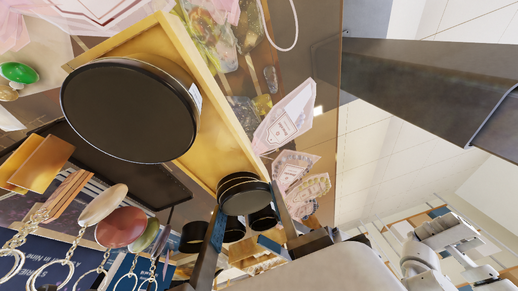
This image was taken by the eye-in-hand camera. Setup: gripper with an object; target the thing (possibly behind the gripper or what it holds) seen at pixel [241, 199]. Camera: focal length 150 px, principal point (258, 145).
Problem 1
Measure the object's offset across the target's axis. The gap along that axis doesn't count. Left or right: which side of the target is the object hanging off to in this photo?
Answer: right

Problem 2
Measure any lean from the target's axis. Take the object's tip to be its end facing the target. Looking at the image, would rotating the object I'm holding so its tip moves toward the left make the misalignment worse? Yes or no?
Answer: Yes

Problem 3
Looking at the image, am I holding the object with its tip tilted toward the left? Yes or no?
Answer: Yes

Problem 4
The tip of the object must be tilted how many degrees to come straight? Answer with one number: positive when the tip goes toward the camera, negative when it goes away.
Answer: -7.0°

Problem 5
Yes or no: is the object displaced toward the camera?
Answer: Yes

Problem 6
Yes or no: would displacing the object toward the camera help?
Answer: No

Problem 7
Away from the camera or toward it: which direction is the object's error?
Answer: Toward the camera.
